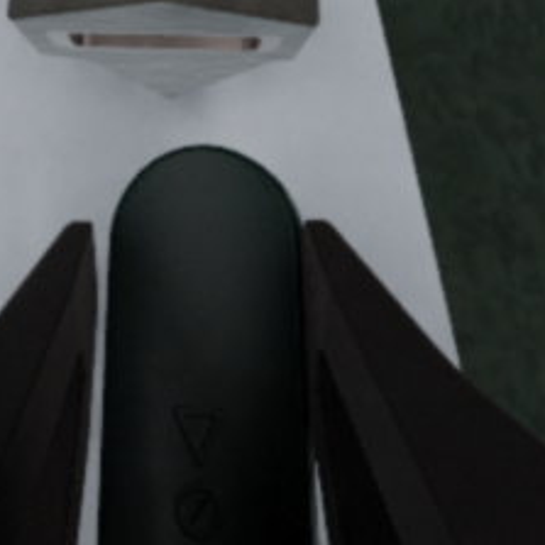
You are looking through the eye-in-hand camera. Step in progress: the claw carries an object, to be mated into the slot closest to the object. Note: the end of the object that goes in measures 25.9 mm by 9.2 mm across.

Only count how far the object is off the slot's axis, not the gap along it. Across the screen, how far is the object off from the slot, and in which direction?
6 mm to the right

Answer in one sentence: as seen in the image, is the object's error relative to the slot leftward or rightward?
Its error is rightward.

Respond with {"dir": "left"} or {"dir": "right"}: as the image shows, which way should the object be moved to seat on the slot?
{"dir": "left"}

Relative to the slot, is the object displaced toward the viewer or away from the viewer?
Away from the viewer

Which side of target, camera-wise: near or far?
Far.

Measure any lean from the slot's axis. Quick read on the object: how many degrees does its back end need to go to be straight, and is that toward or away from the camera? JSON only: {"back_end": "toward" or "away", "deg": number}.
{"back_end": "away", "deg": 2}

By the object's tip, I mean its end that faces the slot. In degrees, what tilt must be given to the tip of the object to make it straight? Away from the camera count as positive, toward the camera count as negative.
-2°
